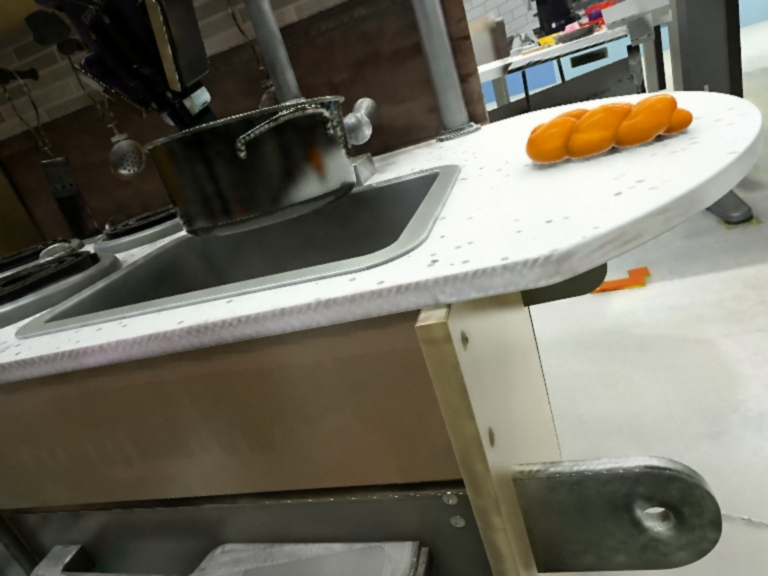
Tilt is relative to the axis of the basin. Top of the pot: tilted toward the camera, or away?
Away
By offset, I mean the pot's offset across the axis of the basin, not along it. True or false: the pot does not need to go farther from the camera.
True
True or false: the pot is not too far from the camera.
False
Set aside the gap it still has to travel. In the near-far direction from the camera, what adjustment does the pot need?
Move it nearer the camera.
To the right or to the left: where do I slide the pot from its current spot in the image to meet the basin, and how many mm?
To the left, 18 mm
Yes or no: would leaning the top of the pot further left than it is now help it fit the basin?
yes
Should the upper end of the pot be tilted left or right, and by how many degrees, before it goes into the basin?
Left, 4 degrees
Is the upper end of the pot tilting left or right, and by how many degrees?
Right, 4 degrees
